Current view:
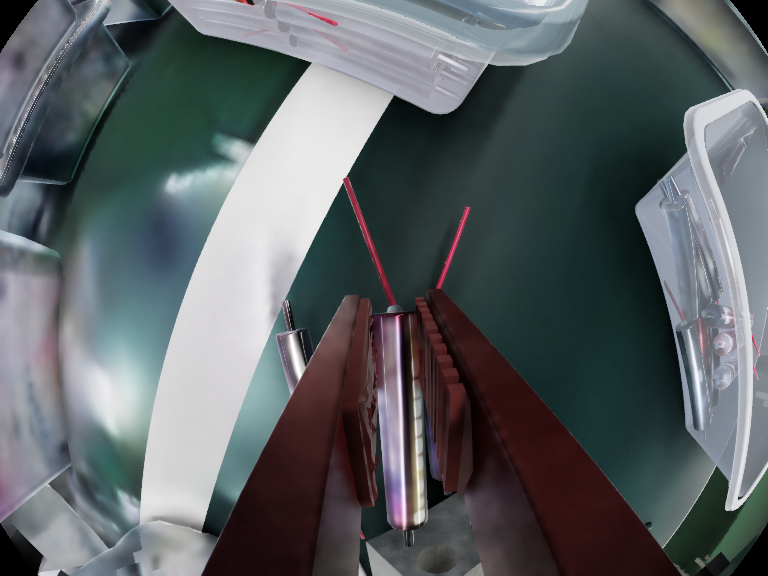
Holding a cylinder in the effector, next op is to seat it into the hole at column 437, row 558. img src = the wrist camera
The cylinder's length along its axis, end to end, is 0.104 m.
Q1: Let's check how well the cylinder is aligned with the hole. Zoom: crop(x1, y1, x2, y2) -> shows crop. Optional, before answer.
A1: crop(330, 396, 510, 576)
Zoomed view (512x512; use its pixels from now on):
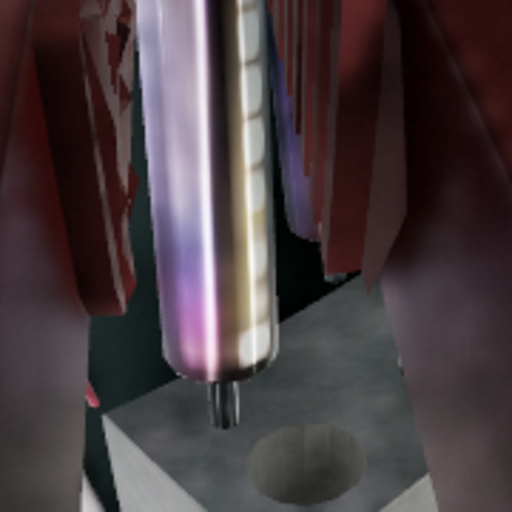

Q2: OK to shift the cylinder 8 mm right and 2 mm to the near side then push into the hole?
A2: No. Tilt the cylinder's rear end 4.2° to the near side, pivoting on its leading end. Then make that move, and push it straight in.

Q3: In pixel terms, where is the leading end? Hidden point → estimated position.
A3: [224, 422]

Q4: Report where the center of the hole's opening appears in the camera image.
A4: [306, 462]

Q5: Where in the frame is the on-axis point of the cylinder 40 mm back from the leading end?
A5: [203, 98]

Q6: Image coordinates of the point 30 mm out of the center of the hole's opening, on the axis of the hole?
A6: [301, 260]

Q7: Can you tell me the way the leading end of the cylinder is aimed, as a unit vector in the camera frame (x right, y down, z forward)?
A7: [0.07, 0.99, -0.08]

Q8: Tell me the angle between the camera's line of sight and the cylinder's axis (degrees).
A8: 46.9°

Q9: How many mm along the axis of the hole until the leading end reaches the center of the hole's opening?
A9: 5 mm

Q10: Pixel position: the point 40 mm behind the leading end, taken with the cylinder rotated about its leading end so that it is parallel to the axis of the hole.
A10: [196, 112]

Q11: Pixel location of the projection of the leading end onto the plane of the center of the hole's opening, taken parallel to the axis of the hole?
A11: [227, 453]
